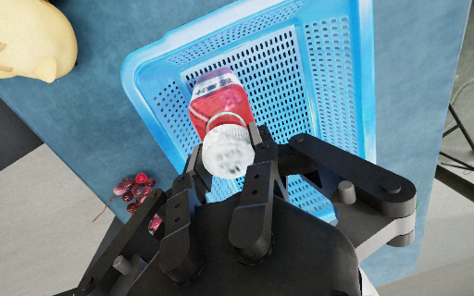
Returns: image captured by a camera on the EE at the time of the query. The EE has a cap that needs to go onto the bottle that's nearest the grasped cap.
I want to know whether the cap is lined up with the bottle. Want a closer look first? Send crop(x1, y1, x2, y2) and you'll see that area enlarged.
crop(190, 90, 290, 190)
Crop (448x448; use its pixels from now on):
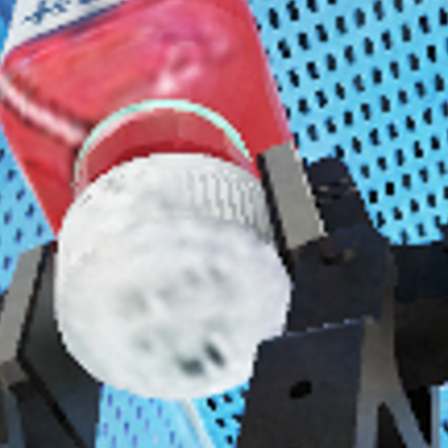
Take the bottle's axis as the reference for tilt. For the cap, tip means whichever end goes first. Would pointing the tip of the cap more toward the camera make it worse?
Yes
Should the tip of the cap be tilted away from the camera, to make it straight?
Yes
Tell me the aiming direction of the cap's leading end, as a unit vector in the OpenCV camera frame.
[-0.09, -0.61, 0.79]
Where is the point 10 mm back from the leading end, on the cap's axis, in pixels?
x=178, y=290
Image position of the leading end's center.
x=175, y=253
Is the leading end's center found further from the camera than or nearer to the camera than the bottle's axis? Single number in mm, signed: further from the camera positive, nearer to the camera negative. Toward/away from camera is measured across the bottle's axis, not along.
2.1
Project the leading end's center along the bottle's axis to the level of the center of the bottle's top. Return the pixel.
x=173, y=240
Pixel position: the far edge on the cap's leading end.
x=190, y=337
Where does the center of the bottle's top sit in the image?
x=171, y=230
